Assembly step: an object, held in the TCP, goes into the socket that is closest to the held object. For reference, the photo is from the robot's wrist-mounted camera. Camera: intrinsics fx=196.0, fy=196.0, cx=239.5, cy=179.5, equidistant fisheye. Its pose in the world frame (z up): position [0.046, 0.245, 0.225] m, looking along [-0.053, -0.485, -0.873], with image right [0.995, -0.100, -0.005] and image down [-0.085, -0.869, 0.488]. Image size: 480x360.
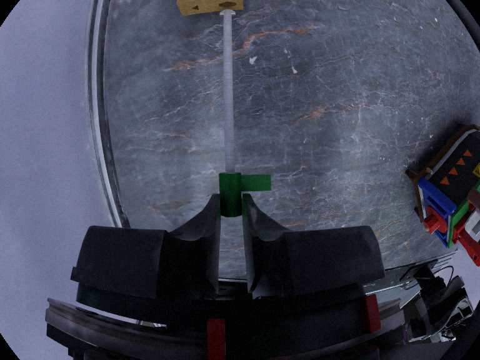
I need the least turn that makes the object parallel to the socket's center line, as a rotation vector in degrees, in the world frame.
[0, 0, 1]
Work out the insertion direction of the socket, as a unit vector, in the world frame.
[0.05, 0.92, -0.38]
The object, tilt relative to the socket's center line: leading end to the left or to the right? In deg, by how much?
Right, 0.7°
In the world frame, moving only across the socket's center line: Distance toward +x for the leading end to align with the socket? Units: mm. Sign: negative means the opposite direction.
0
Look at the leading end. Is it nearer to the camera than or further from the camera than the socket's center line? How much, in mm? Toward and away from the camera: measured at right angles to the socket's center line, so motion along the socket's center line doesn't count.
0 mm
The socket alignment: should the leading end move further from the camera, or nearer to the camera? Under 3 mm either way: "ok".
ok
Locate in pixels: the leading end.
[227, 9]
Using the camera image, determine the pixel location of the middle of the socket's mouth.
[227, 4]
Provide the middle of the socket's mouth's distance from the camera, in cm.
20.3 cm
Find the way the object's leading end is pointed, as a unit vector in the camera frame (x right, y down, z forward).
[-0.03, -0.99, -0.12]
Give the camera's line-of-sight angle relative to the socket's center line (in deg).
45.5°
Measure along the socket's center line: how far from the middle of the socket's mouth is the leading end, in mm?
7 mm
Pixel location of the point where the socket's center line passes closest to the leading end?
[227, 9]
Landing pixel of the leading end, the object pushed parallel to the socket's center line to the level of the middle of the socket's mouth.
[227, 4]
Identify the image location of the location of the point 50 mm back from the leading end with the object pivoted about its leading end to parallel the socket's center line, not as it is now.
[228, 52]
